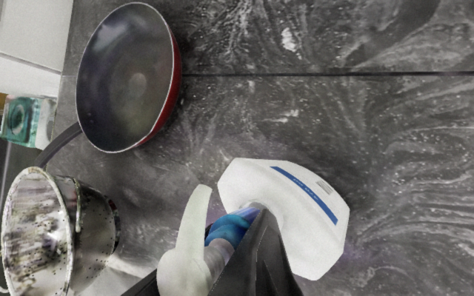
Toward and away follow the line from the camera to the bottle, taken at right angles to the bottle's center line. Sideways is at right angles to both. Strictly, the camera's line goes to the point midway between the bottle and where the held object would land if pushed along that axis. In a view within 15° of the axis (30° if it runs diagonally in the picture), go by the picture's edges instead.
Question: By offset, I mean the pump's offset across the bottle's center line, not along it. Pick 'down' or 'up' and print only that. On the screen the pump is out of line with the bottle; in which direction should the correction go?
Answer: up
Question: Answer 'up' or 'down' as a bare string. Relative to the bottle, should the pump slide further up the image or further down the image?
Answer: up
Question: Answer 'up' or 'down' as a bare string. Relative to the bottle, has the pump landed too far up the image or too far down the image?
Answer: down
